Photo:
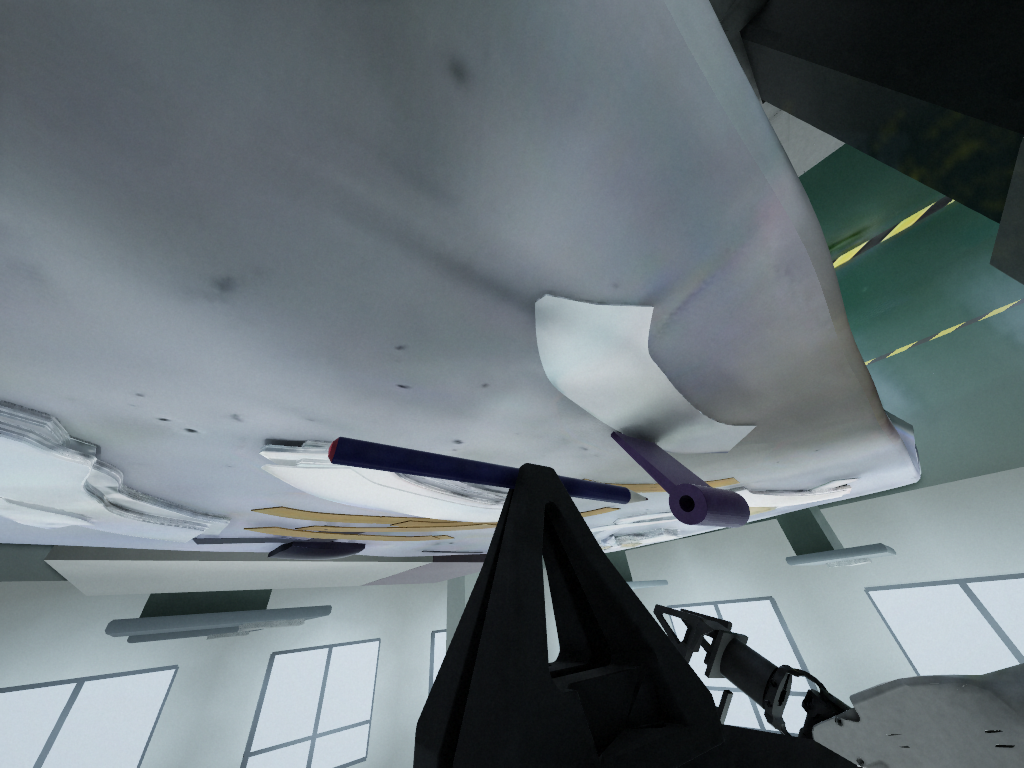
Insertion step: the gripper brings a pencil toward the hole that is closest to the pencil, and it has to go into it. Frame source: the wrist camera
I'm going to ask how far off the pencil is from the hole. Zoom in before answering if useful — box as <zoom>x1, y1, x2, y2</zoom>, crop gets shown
<zoom>570, 440, 730, 600</zoom>
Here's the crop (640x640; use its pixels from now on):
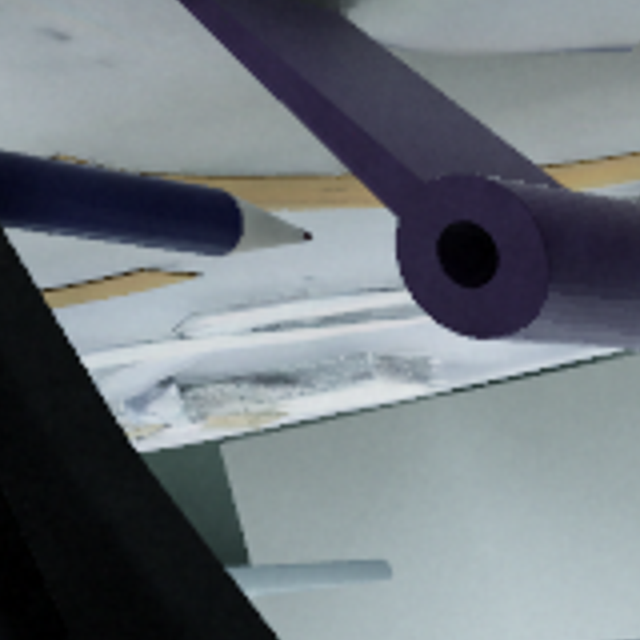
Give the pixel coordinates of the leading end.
(311, 237)
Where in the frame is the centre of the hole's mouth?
(467, 254)
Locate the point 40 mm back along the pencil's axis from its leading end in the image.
(77, 200)
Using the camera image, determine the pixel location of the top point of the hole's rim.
(465, 220)
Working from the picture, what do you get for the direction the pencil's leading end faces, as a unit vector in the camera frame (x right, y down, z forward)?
[0.84, 0.27, 0.48]
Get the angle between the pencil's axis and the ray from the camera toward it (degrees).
35°
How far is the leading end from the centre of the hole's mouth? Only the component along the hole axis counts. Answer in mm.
36.5 mm
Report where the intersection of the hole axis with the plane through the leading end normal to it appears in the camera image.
(295, 234)
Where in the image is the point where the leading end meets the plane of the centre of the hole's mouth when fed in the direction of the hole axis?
(483, 257)
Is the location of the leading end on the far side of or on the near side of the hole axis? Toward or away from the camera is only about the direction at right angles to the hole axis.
near side
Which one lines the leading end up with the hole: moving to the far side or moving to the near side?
far side
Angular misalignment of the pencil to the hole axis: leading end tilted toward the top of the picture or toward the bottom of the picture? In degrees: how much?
down, 1°
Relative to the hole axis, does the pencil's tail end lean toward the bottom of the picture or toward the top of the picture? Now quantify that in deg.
up, 1°
